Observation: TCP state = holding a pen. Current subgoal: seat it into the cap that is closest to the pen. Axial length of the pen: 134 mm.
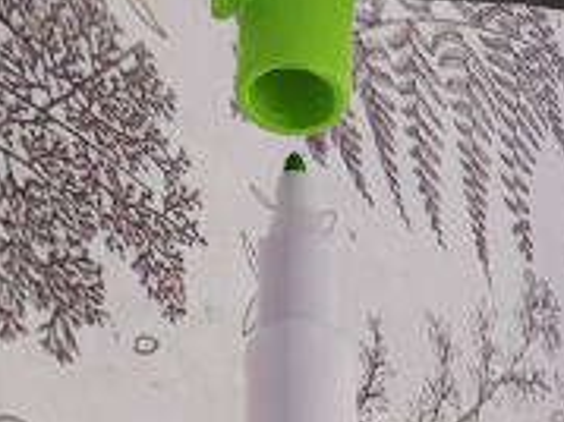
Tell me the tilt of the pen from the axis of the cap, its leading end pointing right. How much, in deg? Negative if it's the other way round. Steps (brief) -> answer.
Leading end at (294, 152)
20 mm back along its center line: (298, 319)
If it were straight, that would be at (283, 320)
The difference has a component of 14.4 px right
At about 10.78 px/mm, that's 14.4 / 10.78 = 1.3 mm
Its rear end leans asin(1.3 / 20) = 4° that way, so its leading end points left
Final answer: -4
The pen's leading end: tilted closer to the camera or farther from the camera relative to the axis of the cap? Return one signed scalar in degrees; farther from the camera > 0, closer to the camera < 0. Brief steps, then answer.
If it were straight, the pen would be seen about 50° from end-on
It's seen about 49° from end-on
Its rear end leans 50 - 49 = 1° closer to the camera, so its leading end points farther from the camera
Final answer: 1
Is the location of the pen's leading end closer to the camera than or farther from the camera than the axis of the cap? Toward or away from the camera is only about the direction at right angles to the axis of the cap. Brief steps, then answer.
Leading end at (294, 152), cap at (291, 98)
Gap along the axis ≈ 3.1 mm
Pushed straight in, it lands at (295, 128)
Its miss has a component of 29.2 px farther from the camera
Scale that way ≈ 6.86 px/mm
Offset = 29.2 / 6.86 = 4.3 mm
Final answer: Farther
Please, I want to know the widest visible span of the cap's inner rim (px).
87
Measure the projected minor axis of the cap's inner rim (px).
58
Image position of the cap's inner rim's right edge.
(335, 101)
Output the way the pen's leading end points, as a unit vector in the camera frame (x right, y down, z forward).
[-0.04, -0.87, 0.49]
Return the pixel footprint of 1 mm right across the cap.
10.3
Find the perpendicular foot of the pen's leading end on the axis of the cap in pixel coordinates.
(290, 123)
